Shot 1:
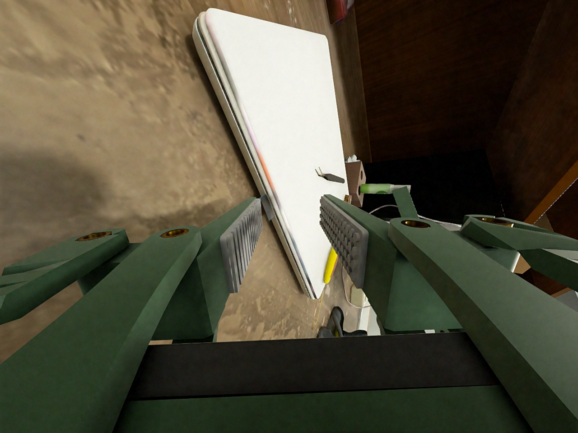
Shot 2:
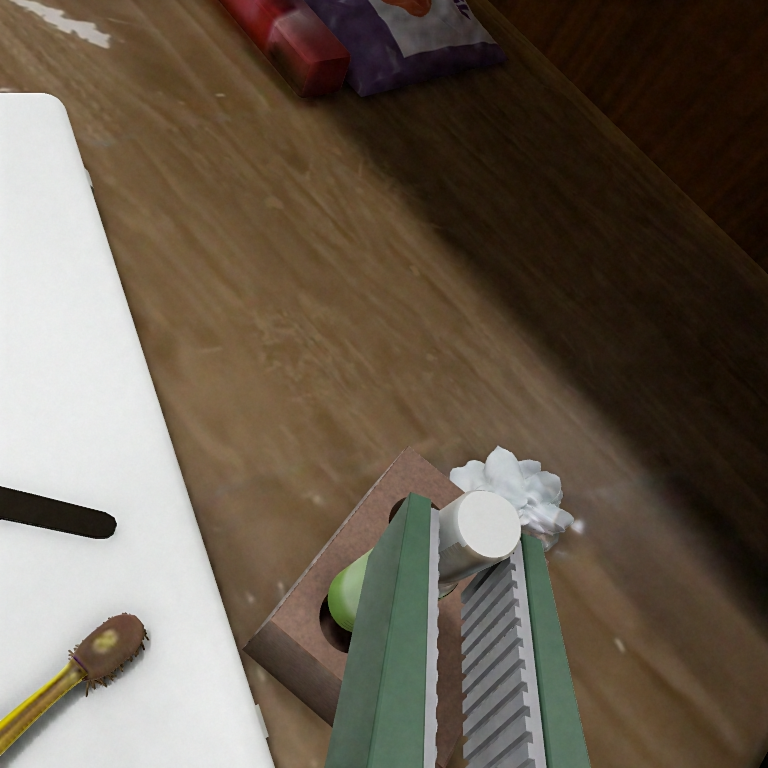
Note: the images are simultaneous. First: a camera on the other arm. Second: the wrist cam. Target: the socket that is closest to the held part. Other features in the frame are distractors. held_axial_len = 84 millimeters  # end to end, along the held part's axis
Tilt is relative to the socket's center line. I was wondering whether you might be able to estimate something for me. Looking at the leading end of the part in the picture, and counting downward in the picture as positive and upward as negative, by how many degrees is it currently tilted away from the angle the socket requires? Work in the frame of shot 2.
-4°
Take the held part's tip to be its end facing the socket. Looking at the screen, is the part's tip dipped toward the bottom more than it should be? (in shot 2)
No
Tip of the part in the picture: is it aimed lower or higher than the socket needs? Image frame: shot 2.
higher
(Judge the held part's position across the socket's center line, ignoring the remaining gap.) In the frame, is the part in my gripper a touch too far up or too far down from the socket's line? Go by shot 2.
up
